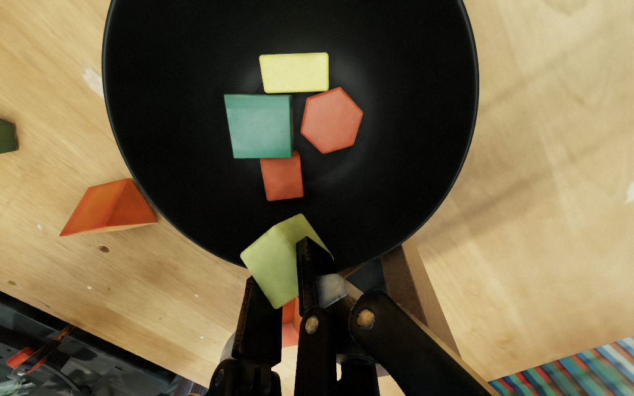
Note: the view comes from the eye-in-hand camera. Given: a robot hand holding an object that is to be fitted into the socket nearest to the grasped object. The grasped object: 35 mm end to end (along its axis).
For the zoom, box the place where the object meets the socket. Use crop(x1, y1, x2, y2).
crop(180, 116, 460, 396)
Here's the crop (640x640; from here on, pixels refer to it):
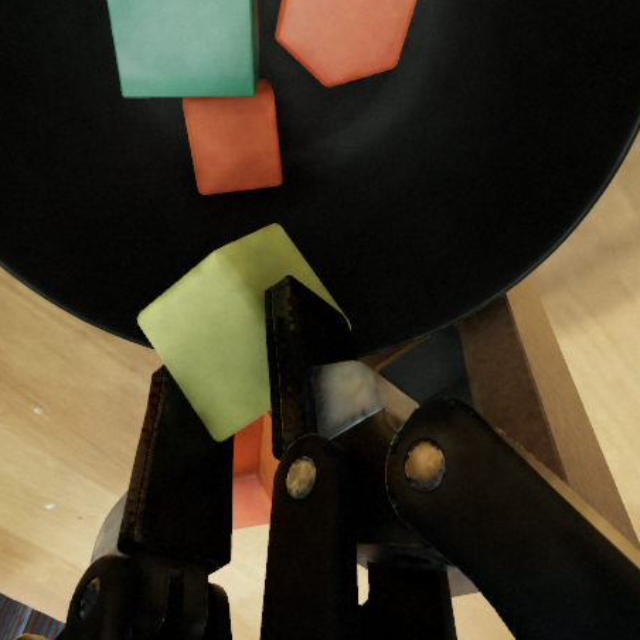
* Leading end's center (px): [291, 382]
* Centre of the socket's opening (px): [420, 389]
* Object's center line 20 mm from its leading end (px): [243, 314]
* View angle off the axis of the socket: 46°
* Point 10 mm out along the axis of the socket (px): [398, 370]
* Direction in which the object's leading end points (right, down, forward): [0.60, 0.79, -0.14]
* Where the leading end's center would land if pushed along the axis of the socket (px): [381, 452]
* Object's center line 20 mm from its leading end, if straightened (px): [231, 336]
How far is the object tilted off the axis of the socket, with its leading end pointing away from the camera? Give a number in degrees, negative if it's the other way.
-25
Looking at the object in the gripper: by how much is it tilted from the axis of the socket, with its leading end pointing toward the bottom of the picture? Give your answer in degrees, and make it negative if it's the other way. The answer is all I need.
+15
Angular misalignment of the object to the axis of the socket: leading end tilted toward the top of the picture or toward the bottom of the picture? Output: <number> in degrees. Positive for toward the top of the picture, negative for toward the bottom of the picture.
-15
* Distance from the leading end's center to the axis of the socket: 0.0193 m
